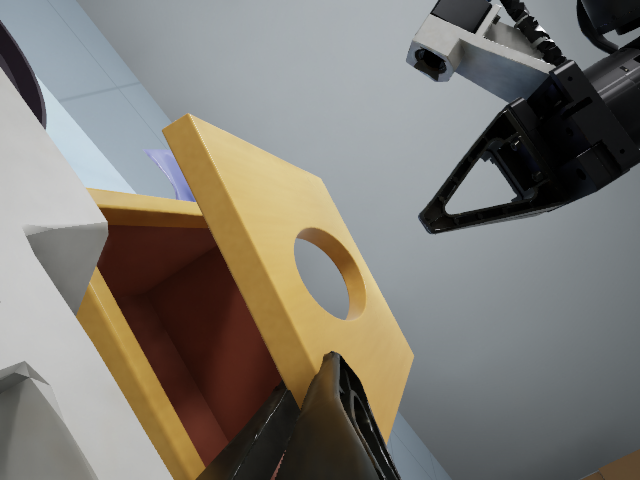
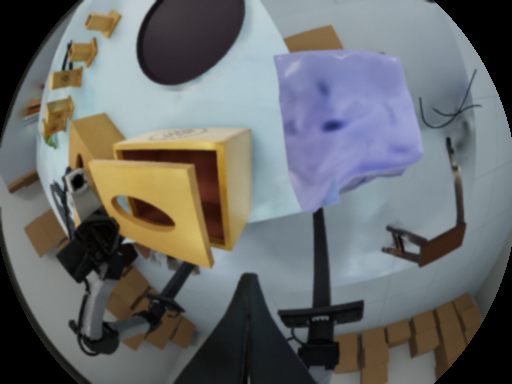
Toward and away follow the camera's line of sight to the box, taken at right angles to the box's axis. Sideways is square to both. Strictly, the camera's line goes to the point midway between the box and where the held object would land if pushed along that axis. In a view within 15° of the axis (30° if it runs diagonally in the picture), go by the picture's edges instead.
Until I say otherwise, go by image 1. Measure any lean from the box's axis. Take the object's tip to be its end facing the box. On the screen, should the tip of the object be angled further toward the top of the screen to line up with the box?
No
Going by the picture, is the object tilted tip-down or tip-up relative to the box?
tip-up
